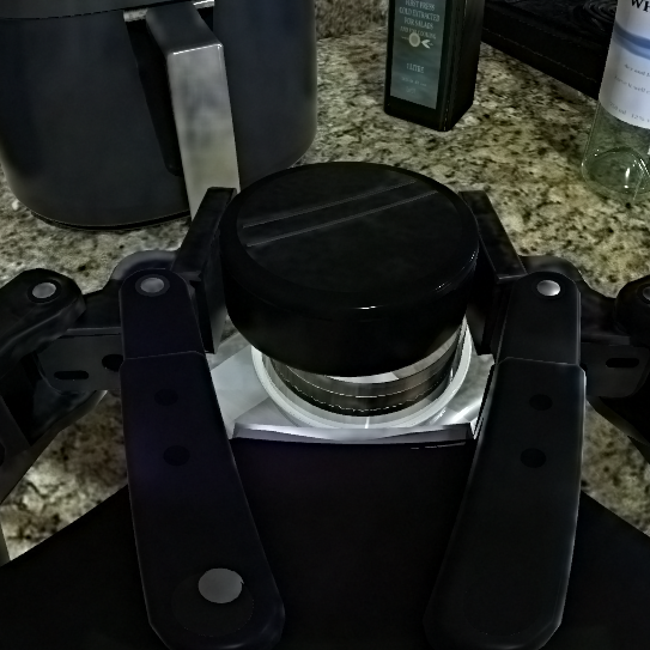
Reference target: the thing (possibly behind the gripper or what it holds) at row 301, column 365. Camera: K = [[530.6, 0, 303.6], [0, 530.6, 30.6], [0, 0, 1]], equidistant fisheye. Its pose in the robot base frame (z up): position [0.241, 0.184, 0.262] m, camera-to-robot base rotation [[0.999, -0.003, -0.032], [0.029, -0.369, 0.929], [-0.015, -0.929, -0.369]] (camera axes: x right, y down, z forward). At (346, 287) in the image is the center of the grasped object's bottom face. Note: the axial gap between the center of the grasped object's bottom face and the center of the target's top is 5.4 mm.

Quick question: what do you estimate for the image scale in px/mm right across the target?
4.3
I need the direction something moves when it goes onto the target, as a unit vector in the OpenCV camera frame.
[0.02, 0.93, 0.37]
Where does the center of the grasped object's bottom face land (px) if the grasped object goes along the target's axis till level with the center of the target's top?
(345, 302)
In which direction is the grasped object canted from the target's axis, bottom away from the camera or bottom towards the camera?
Towards
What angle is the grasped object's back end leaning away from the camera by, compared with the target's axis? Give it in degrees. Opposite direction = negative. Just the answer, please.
+8
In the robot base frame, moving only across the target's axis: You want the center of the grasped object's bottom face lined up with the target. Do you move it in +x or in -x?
+x
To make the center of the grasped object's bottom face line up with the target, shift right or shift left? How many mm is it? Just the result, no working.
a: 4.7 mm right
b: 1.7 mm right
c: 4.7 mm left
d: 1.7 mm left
a
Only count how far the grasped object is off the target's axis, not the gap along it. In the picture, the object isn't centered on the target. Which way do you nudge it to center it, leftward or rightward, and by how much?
Rightward, 4.7 mm
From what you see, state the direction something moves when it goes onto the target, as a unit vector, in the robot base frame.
[0.00, 0.00, -1.00]
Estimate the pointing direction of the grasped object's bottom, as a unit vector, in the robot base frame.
[0.00, -0.14, -0.99]
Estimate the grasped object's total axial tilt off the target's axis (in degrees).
8°
